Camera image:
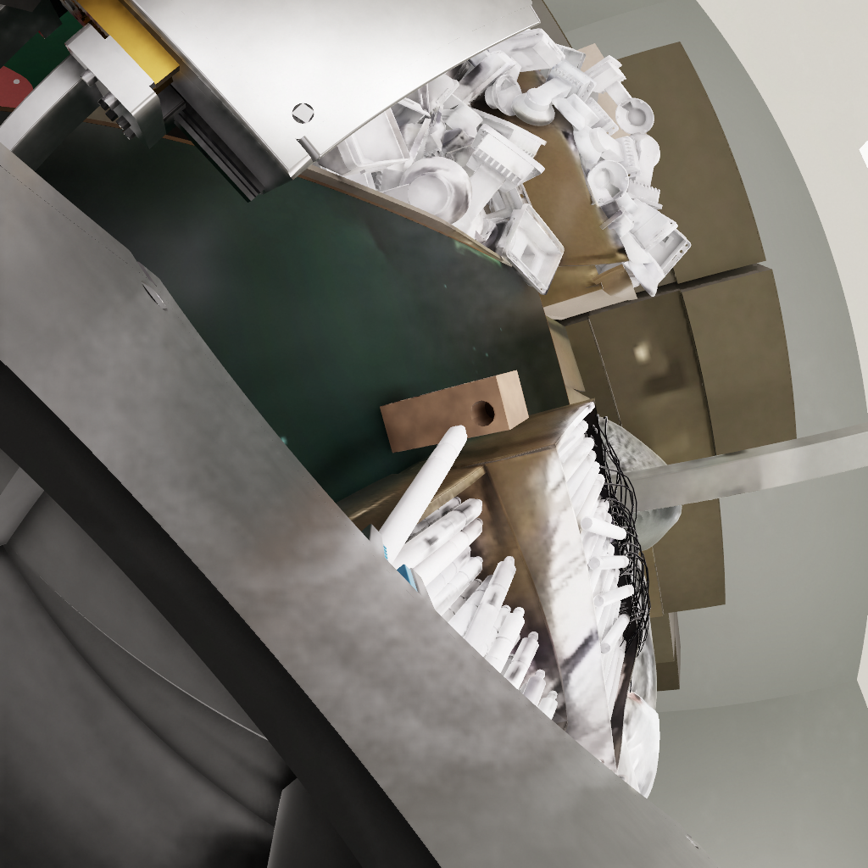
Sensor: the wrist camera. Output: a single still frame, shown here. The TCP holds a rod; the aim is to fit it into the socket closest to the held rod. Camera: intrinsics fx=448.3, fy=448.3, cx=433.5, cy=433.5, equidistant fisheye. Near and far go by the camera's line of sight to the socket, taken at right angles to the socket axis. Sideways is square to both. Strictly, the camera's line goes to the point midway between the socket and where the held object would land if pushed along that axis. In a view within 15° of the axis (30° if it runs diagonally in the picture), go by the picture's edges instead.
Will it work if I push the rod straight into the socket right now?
No. Tilt the rod's back end 15° toward the top of the picture, pivoting on its leading end. Shift the rod 3.1 mm toward the top of the picture and 5.0 mm nearer to the camera. Then push it straight in.
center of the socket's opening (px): (482, 413)
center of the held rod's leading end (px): (461, 429)
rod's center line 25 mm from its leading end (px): (447, 450)
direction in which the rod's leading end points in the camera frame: [0.32, -0.43, 0.85]
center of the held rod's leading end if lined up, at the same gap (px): (465, 421)
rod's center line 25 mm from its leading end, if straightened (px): (440, 439)
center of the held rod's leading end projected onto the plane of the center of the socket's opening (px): (477, 421)
